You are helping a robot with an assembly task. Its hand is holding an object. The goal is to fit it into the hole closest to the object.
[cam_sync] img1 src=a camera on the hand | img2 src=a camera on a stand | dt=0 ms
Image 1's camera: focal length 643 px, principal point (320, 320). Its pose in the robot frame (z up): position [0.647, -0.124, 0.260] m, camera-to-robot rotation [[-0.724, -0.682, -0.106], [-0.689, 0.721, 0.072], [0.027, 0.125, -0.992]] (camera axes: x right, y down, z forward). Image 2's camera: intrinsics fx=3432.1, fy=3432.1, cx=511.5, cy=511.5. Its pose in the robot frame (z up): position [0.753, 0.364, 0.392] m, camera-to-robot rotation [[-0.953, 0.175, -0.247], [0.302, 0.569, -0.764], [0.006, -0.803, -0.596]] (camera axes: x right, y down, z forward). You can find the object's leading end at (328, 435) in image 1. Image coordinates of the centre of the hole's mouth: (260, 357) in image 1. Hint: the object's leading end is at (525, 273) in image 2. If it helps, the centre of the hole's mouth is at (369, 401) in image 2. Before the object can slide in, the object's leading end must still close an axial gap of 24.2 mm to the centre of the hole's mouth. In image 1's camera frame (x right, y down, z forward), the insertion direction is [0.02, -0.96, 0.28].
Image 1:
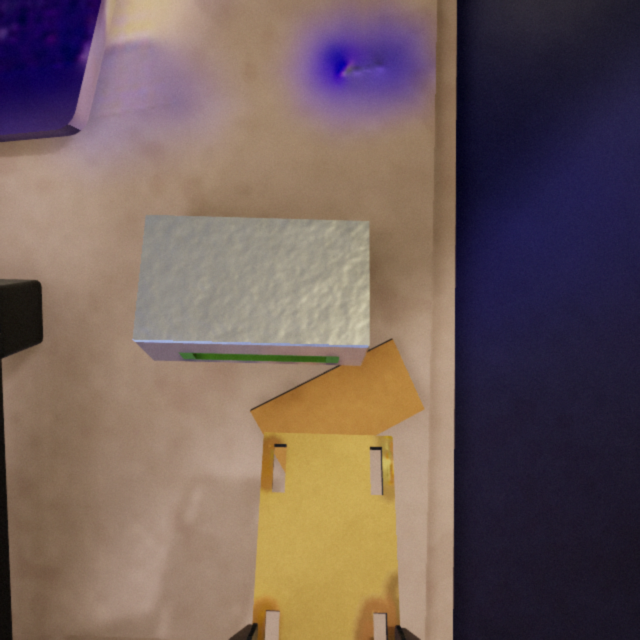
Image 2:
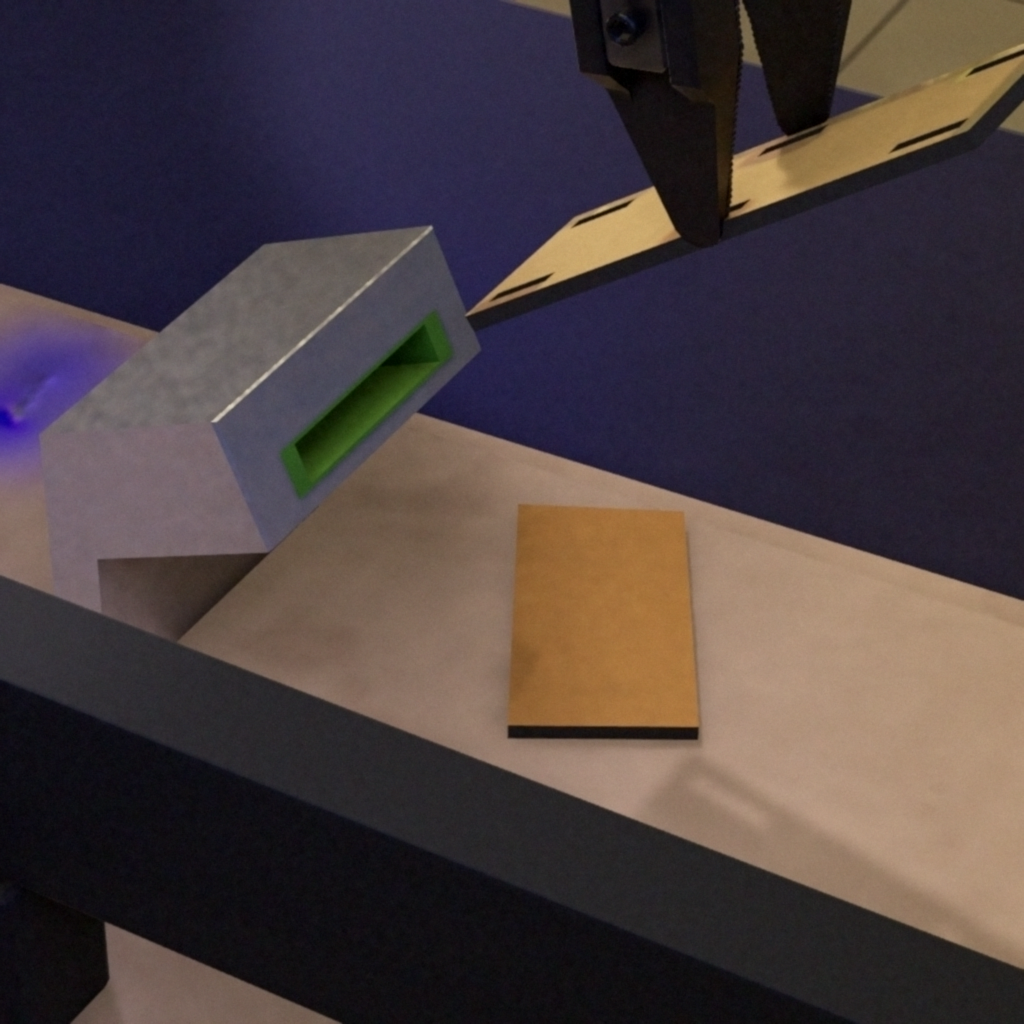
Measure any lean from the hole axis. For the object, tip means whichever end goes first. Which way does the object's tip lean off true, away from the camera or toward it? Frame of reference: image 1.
Away
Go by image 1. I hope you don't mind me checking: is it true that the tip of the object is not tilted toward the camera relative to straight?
Yes
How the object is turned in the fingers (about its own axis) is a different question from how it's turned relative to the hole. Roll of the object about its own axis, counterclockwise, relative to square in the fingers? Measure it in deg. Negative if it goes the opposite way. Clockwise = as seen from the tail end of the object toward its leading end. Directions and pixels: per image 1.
-2.0
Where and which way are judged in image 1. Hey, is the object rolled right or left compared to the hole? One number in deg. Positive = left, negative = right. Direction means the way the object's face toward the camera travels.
-0.9
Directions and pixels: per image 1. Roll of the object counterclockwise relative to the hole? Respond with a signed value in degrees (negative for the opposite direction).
-0.9
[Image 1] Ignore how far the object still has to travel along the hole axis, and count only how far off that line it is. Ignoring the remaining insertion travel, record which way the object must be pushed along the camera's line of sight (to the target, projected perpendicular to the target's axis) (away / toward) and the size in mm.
Away, 11 mm
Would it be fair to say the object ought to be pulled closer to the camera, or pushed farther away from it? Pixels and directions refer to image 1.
pushed
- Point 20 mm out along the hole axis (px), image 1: (256, 423)
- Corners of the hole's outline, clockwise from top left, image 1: (192, 353), (326, 356), (325, 362), (196, 358)
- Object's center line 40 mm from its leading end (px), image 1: (326, 590)
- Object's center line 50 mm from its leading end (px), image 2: (751, 188)
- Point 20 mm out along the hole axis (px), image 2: (463, 395)
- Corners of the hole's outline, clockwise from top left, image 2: (294, 444), (424, 323), (439, 361), (311, 483)
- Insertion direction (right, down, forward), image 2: [-0.79, 0.04, 0.61]
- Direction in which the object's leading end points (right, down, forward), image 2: [-0.70, 0.22, 0.68]
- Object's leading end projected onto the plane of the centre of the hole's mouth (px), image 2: (411, 284)
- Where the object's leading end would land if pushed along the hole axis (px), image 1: (329, 351)
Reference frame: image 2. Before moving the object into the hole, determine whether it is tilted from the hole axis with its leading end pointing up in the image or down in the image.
Down
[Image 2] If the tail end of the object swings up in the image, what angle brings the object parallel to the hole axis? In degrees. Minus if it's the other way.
-11.0
